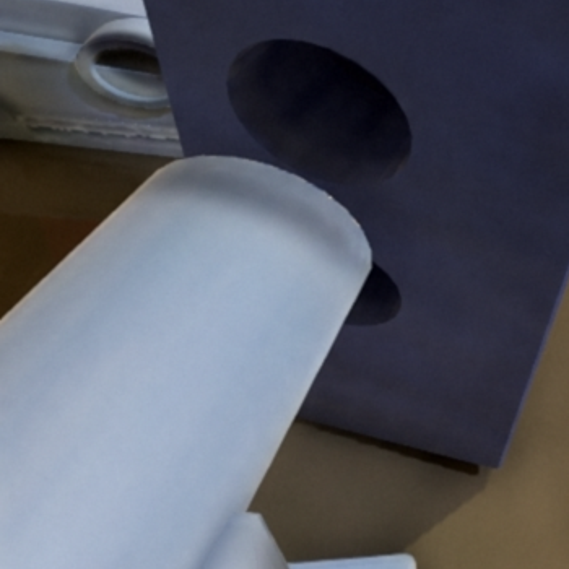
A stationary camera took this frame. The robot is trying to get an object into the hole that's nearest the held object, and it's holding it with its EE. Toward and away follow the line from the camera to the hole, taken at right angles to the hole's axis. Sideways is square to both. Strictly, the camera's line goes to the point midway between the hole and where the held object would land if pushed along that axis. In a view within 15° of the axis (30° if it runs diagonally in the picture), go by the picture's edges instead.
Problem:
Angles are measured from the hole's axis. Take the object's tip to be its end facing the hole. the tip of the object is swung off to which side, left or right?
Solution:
left

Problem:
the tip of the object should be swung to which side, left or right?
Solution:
right

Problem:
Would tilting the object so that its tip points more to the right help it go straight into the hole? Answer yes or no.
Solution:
yes

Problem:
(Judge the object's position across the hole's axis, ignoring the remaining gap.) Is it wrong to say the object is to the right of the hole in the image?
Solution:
No
